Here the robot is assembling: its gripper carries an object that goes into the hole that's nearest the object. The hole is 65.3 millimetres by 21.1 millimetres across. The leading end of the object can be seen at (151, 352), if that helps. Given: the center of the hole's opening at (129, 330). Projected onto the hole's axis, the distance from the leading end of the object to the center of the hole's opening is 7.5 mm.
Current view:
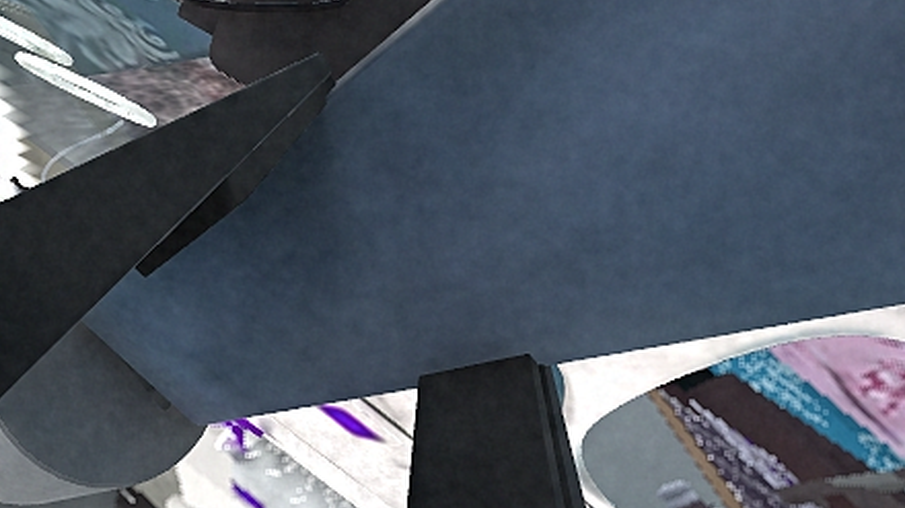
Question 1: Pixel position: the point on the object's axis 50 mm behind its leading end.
(230, 315)
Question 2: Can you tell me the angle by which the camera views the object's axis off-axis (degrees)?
29.0 deg
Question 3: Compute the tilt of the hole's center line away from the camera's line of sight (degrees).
37.4 deg
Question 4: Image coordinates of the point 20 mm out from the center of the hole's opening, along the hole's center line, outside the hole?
(161, 313)
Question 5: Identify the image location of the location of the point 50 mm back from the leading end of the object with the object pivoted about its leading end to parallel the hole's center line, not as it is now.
(247, 306)
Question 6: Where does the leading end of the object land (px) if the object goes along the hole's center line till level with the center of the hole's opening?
(140, 357)
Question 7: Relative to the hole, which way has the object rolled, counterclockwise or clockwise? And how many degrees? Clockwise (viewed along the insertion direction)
counterclockwise, 6.8 deg
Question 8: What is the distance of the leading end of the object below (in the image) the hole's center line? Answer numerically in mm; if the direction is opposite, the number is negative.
11
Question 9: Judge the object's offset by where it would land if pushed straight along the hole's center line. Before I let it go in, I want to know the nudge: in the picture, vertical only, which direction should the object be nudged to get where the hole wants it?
Up
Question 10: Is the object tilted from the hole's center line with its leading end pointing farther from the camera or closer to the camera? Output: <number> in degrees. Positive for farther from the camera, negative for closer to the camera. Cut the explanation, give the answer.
9.8
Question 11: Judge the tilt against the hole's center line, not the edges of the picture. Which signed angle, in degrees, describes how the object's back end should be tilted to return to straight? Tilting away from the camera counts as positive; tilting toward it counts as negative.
+9.8°
